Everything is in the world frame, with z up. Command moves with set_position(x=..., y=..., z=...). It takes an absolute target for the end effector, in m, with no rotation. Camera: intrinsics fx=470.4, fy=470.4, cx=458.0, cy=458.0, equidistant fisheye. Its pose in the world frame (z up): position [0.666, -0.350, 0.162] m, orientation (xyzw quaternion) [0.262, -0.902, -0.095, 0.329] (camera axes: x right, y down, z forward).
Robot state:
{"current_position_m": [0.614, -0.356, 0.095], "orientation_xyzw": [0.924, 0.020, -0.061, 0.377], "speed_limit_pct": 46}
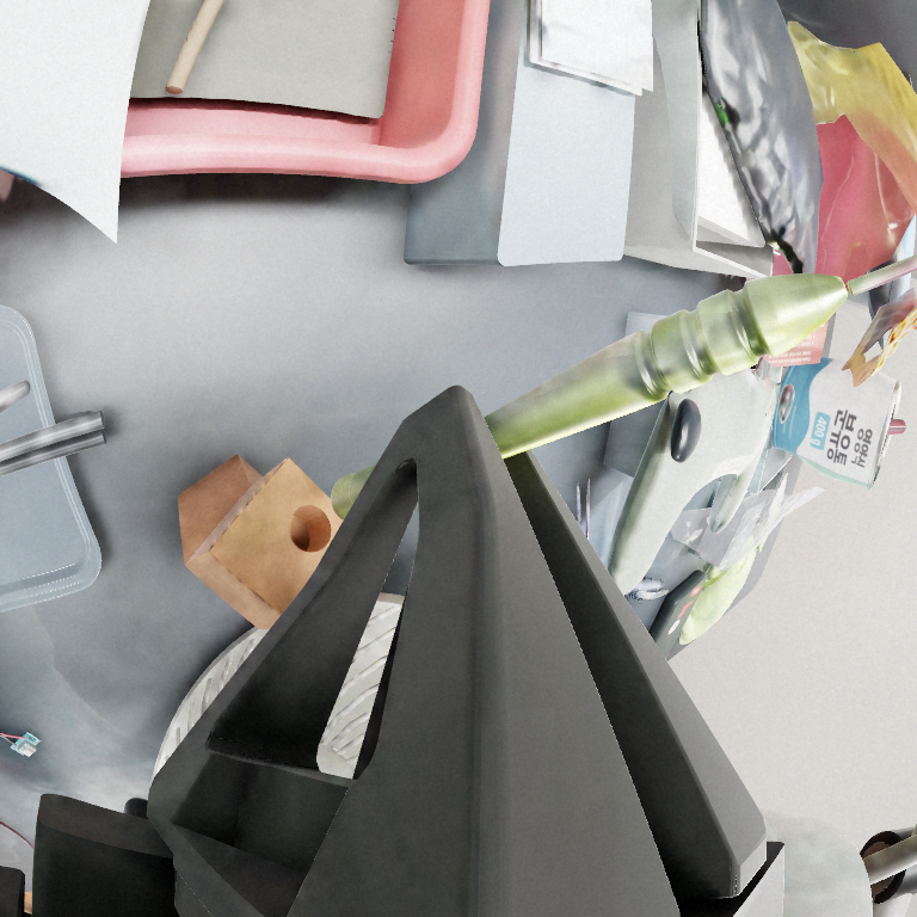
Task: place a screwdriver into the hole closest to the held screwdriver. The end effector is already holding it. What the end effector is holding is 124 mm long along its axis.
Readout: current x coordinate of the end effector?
0.614

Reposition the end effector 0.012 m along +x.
set_position(x=0.626, y=-0.356, z=0.095)
